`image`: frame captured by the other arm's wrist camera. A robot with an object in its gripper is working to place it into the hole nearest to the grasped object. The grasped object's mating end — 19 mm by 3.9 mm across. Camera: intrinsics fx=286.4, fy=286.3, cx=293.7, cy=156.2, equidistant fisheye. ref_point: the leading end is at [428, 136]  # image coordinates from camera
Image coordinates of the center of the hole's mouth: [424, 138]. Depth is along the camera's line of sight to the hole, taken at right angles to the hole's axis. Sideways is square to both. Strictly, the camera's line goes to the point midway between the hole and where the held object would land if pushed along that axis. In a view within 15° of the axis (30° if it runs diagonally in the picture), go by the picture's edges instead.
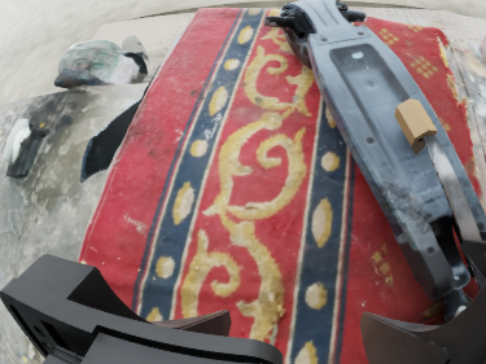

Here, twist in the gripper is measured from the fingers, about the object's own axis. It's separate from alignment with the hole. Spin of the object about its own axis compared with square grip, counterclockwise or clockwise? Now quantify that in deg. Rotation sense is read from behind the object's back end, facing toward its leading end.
Can't tell exactly from this view: probably between 10 degrees clockwise and 28 degrees counterclockwise. A closer look or another angle would help.
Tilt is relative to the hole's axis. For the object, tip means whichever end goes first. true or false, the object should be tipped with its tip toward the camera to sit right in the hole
false
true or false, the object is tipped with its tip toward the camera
true
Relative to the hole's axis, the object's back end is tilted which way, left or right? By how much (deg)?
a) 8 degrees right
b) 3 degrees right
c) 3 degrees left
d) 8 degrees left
c
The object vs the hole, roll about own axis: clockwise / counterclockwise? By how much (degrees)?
Unclear from this view: somewhere between 32 degrees clockwise and 6 degrees counterclockwise. A closer look or another angle would help.
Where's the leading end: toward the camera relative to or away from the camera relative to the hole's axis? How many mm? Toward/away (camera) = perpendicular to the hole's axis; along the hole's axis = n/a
Hard to tell from this view: probably between 9.0 mm toward and 8.0 mm away. A closer look or another angle would help.
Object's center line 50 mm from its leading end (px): [446, 175]
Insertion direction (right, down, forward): [-0.26, -0.83, 0.49]
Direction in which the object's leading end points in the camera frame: [-0.26, -0.87, 0.41]
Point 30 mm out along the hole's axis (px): [436, 160]
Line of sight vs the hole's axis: 68 degrees
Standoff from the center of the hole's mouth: 0.6 mm
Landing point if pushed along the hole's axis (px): [427, 135]
